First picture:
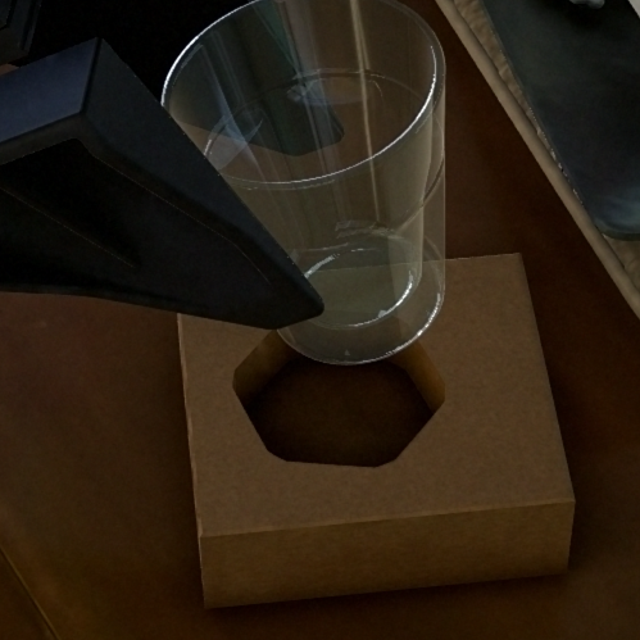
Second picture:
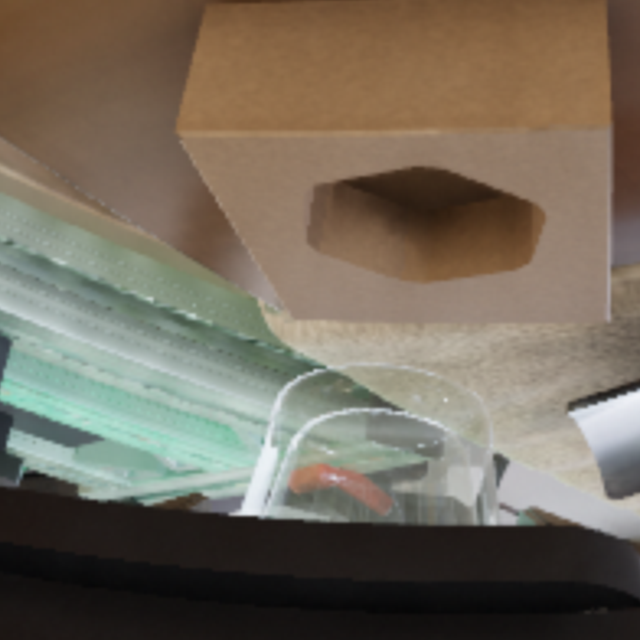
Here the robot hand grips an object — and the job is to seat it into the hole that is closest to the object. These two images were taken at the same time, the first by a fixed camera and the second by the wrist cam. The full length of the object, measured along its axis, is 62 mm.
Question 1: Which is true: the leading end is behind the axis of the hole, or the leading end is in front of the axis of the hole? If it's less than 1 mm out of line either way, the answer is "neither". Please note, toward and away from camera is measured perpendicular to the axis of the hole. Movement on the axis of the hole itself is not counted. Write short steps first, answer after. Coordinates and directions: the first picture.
The first picture: leading end at (359, 301), hole at (339, 385)
The second picture: leading end at (383, 411), hole at (421, 231)
Let g be the gap along the axis, d the offset away from the first picture's camera, and s the offset to the right in the first picture
s ≈ 4.2 mm
In the first picture it looks 17.3 mm out along the axis: 0.62 g + 0.78 d = 17.3
In the second picture it looks 31.3 mm out along the axis: 0.89 g - 0.03 d + 0.45 s = 31.3
Solving: g = 32.9 mm, d = -4.0 mm
Answer: In front

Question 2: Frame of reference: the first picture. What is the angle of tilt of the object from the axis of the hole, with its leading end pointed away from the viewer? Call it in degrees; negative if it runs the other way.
-1
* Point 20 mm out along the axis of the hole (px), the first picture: (339, 326)
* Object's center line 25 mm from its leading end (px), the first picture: (337, 218)
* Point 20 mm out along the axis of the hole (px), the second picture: (412, 334)
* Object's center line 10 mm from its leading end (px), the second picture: (378, 464)
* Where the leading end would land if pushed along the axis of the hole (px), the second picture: (400, 240)
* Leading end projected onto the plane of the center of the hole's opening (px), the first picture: (358, 400)
